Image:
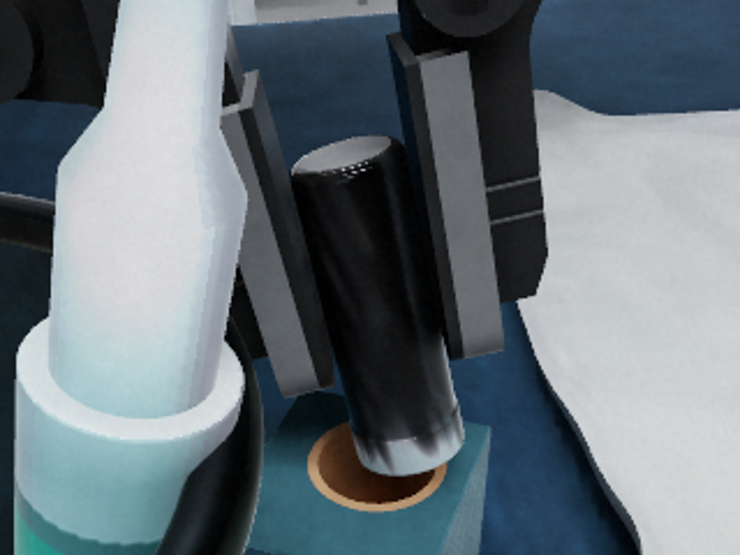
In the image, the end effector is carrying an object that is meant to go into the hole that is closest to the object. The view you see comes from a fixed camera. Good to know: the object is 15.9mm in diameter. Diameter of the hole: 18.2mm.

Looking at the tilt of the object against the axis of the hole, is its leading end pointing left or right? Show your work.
Leading end at (410, 444)
30 mm back along its center line: (368, 259)
If it were straight, that would be at (414, 269)
The difference has a component of 45.9 px left
At about 7.73 px/mm, that's 45.9 / 7.73 = 5.9 mm
Its back end leans asin(5.9 / 30) = 11° that way, so its leading end points right
=> Right
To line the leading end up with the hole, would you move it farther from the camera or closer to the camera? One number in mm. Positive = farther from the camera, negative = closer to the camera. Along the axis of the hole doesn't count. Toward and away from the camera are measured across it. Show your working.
Leading end at (410, 444), hole at (376, 461)
Gap along the axis ≈ 4.7 mm
Pushed straight in, it lands at (409, 468)
Its miss has a component of 6.0 px closer to the camera
Scale that way ≈ 4.43 px/mm
Offset = 6.0 / 4.43 = 1.4 mm
=> 1.4
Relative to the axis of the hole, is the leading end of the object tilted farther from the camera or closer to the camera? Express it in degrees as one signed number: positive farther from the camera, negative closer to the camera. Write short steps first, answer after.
If it were straight, the object would be seen about 48° from end-on
It's seen about 57° from end-on
Its back end leans 57 - 48 = 9° farther from the camera, so its leading end points closer to the camera
=> -9
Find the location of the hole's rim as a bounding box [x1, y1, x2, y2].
[317, 423, 436, 503]
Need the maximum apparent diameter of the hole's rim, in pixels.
118
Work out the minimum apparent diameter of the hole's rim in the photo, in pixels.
80
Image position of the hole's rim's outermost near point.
(375, 503)
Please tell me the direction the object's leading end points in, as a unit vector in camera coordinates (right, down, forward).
[0.26, 0.82, 0.51]
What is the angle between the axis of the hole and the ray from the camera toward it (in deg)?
47
